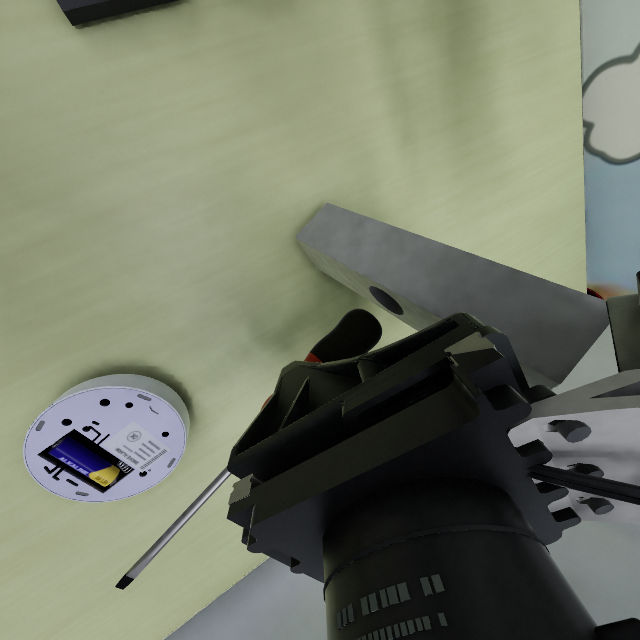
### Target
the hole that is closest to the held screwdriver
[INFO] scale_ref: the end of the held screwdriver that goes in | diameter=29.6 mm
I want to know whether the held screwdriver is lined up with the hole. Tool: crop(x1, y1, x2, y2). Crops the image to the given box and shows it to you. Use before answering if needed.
crop(310, 250, 430, 370)
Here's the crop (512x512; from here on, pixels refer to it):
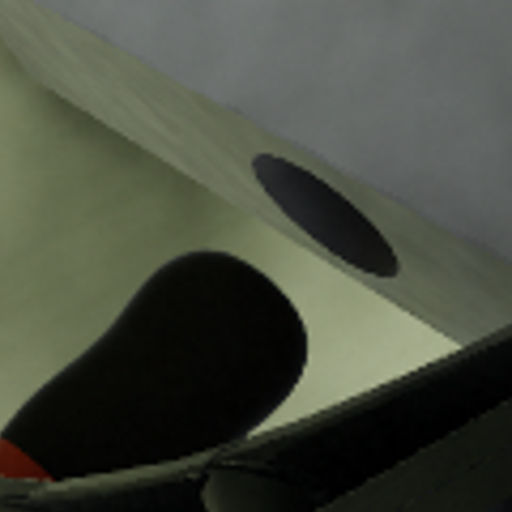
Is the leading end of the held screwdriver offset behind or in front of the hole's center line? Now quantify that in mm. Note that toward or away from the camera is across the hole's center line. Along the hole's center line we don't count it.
Hard to tell from this view: probably between 6.0 mm in front and 5.0 mm behind. I'd look again from closer, or from another side.
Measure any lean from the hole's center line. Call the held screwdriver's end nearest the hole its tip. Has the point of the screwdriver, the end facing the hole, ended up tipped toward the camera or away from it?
Away from it
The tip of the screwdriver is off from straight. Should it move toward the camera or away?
toward
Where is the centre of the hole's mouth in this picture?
(323, 216)
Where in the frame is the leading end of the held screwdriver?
(260, 290)
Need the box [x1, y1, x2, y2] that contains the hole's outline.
[252, 153, 399, 277]
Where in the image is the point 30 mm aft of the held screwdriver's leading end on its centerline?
(139, 420)
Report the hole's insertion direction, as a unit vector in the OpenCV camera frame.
[0.67, -0.74, 0.06]
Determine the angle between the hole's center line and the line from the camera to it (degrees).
74°
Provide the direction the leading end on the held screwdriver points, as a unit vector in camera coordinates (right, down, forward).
[0.69, -0.69, 0.23]
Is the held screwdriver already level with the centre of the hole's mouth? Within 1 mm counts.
No
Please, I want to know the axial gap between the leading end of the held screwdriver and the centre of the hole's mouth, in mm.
16.3 mm
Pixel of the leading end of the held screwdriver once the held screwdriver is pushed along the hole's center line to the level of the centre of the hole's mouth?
(324, 218)
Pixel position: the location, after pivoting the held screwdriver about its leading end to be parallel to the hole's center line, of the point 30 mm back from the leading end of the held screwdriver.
(140, 426)
